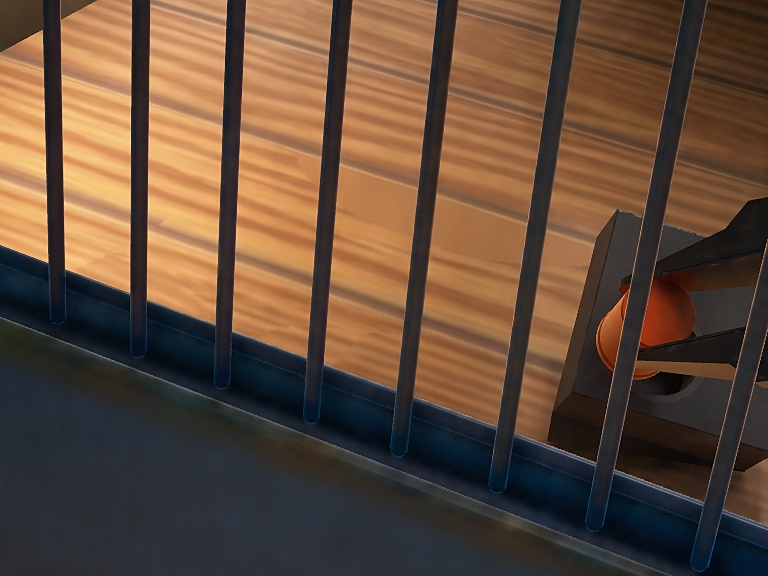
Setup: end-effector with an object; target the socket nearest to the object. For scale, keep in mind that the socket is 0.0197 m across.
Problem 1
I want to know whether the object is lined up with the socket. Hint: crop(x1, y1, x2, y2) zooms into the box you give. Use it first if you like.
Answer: crop(498, 210, 768, 480)
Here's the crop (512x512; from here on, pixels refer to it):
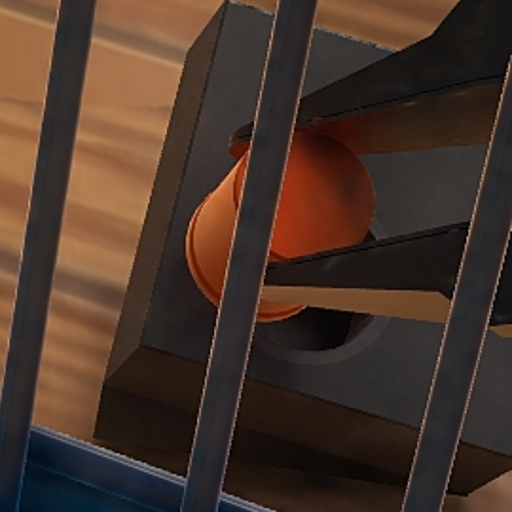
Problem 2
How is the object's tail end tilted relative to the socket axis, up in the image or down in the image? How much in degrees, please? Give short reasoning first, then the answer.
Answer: Leading end at [257, 251]
20 mm back along its center line: [297, 204]
If it were straight, that would be at [301, 206]
The difference has a component of 1.9 px up in the image
At about 8.5 px/mm, that's 1.9 / 8.5 = 0.2 mm
Its tail end leans asin(0.2 / 20) = 1° that way, so its leading end points down in the image
Answer: 1° up
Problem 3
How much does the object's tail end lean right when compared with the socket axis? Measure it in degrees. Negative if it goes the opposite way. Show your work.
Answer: Leading end at [257, 251]
20 mm back along its center line: [297, 204]
If it were straight, that would be at [301, 206]
The difference has a component of 4.5 px left
At about 8.62 px/mm, that's 4.5 / 8.62 = 0.5 mm
Its tail end leans asin(0.5 / 20) = 1° that way, so its leading end points right
Answer: -1
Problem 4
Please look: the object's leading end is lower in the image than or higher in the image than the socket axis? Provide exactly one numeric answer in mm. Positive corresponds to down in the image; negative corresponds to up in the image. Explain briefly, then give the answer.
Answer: Leading end at [257, 251], socket at [306, 272]
Gap along the axis ≈ 5.3 mm
Pushed straight in, it lands at [245, 263]
Its miss has a component of 7.3 px up in the image
Scale that way ≈ 7.99 px/mm
Offset = 7.3 / 7.99 = 0.9 mm
Answer: -0.9
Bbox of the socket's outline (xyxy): [227, 194, 386, 351]
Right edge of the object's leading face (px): [328, 253]
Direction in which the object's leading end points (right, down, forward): [-0.08, 0.30, 0.95]
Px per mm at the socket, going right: 8.0
